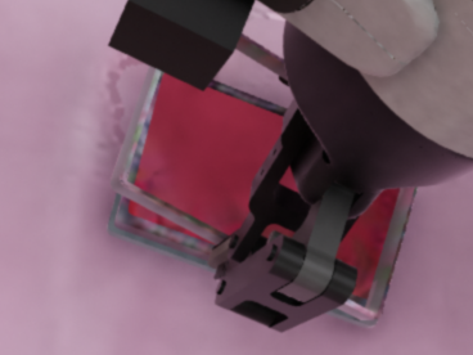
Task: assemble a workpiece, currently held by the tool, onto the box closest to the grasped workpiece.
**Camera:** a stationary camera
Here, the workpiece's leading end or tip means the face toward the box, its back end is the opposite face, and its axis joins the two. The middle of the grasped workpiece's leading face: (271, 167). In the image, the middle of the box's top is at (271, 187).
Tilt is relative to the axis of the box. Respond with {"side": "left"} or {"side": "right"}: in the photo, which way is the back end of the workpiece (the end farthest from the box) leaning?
{"side": "right"}

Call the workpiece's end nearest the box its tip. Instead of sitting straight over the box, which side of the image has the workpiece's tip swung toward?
Left

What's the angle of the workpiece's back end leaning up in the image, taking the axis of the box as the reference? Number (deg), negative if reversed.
-5

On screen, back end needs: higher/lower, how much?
Higher, 5°

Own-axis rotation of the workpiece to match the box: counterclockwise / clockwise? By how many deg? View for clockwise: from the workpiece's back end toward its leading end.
3° counterclockwise

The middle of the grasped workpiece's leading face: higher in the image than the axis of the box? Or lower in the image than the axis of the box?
Higher

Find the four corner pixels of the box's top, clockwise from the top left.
(162, 58), (420, 159), (383, 318), (101, 219)

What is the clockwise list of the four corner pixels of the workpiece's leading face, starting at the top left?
(172, 3), (414, 154), (365, 322), (91, 184)

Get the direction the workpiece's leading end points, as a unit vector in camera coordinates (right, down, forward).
[-0.53, 0.19, 0.83]

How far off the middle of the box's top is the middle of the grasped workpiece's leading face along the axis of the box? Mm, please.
21.7 mm

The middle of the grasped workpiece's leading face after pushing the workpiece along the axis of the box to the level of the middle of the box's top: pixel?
(257, 182)
